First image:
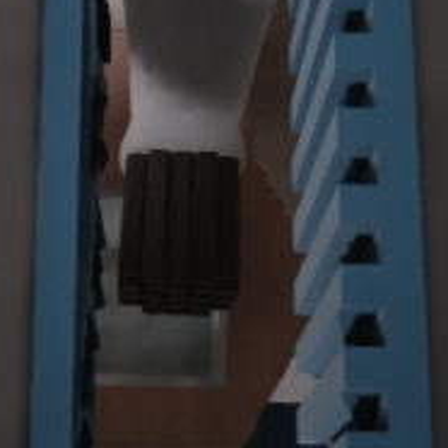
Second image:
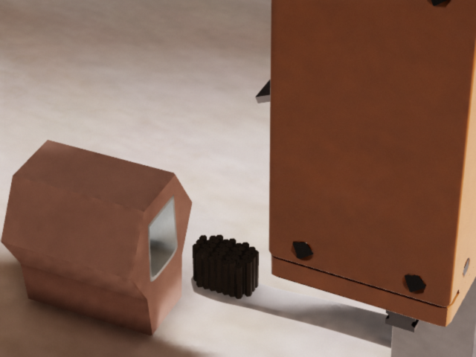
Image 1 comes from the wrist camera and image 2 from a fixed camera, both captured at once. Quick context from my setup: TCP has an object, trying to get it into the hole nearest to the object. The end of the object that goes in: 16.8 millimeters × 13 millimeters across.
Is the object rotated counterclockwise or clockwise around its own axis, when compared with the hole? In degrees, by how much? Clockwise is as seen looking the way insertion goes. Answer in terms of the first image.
Clockwise, 1°
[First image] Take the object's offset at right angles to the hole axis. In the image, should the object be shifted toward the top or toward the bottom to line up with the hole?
Toward the bottom
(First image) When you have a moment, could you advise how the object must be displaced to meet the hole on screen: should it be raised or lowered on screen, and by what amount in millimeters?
Lowered, 2.3 mm
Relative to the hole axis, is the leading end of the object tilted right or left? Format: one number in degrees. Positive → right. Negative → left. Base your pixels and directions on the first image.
0
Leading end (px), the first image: (177, 243)
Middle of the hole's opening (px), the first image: (149, 284)
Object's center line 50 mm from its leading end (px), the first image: (191, 107)
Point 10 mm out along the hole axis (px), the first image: (149, 267)
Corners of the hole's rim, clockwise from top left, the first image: (79, 196), (222, 198), (222, 376), (74, 373)
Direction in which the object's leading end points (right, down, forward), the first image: [0.01, 0.32, 0.95]
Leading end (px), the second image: (193, 260)
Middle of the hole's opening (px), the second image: (162, 239)
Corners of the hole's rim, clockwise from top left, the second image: (173, 197), (176, 249), (151, 280), (148, 228)
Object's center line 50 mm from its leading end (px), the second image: (343, 305)
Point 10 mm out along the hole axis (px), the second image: (191, 247)
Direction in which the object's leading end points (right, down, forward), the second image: [-0.90, -0.25, 0.35]
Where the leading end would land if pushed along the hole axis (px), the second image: (158, 250)
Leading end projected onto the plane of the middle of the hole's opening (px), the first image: (176, 264)
